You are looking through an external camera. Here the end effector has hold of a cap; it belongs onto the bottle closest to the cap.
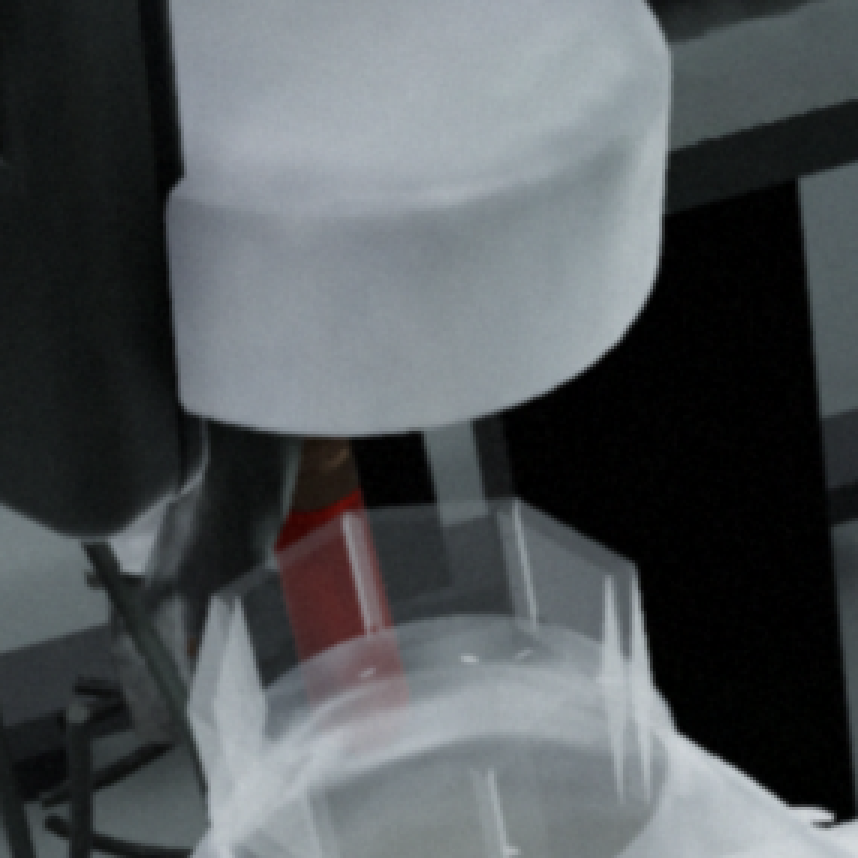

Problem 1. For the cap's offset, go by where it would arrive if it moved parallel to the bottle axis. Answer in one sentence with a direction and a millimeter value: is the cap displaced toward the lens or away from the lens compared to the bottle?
It is displaced 2.7 mm away from the lens.
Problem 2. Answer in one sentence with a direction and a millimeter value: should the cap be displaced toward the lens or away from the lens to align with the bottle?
It should be displaced 2.7 mm toward the lens.
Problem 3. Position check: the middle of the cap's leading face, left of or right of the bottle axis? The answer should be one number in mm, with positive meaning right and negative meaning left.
0.7
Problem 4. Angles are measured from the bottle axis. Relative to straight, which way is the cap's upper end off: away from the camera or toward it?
Its upper end is off toward the camera.
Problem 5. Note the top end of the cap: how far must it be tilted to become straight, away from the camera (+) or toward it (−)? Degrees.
3°
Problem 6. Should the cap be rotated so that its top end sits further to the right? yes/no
no
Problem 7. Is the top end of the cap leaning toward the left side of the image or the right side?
Right side
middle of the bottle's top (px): [409, 637]
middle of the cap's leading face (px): [346, 261]
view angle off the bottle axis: 52 degrees
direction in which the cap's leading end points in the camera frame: [0.03, 0.78, 0.62]
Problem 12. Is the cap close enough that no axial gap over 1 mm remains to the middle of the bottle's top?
no
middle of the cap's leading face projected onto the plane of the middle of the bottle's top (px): [417, 603]
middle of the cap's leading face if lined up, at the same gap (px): [337, 293]
